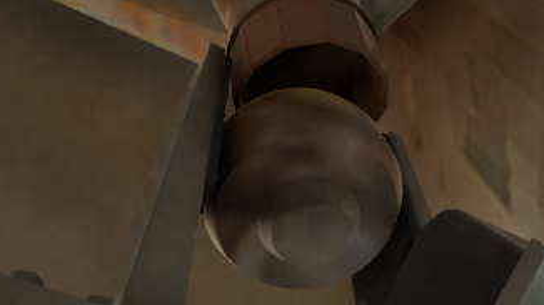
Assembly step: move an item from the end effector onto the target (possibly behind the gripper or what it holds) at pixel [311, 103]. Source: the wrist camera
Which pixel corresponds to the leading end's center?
[296, 169]
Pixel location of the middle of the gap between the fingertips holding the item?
[289, 127]
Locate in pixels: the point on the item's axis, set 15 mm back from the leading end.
[304, 203]
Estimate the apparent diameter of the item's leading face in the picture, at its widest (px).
177
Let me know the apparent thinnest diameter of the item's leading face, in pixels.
154
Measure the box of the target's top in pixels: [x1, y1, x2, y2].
[233, 36, 388, 157]
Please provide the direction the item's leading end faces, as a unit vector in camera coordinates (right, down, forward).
[-0.13, -0.46, 0.88]
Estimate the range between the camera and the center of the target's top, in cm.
13.7 cm
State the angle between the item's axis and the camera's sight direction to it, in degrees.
29.2
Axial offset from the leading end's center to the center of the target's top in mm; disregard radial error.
11 mm
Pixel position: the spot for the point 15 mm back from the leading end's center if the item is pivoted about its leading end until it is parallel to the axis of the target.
[304, 220]
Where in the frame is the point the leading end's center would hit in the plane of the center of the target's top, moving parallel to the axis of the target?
[290, 138]
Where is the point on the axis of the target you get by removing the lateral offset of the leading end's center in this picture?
[318, 134]
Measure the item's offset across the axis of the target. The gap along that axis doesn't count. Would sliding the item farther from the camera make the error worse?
Yes
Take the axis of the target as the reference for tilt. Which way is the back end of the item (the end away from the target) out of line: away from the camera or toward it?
Toward it
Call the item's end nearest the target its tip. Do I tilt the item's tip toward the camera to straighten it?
Yes.
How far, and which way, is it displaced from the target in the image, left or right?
7 mm left
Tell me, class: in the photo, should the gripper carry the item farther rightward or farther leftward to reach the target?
It should carry it farther rightward.
